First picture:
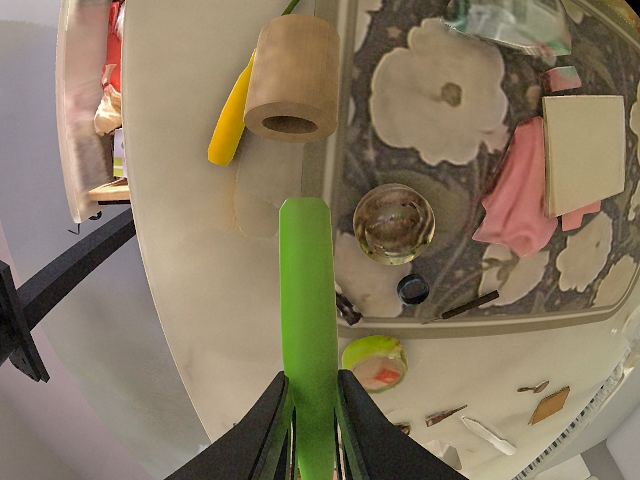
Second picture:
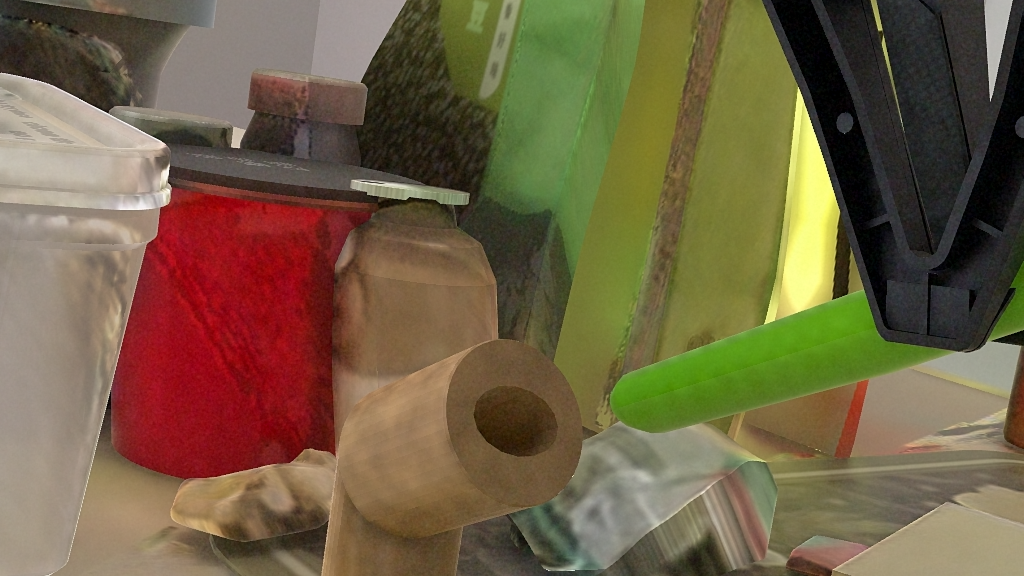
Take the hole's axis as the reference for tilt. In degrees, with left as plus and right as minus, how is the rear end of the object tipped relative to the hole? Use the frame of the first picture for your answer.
-6°

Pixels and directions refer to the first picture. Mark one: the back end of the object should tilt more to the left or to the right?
left

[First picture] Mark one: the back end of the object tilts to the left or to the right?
right

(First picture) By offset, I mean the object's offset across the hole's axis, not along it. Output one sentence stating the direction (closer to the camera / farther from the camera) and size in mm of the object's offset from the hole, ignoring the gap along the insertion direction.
The object is 2.5 mm farther from the camera.

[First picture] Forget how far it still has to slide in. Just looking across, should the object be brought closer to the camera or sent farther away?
closer

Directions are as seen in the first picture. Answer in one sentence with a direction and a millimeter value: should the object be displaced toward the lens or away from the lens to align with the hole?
It should be displaced 2.5 mm toward the lens.

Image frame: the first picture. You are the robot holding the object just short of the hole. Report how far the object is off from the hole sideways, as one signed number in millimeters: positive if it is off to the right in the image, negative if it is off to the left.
+6.6 mm

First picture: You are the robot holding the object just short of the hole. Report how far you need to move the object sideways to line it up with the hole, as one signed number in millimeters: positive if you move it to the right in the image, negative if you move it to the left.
-6.6 mm
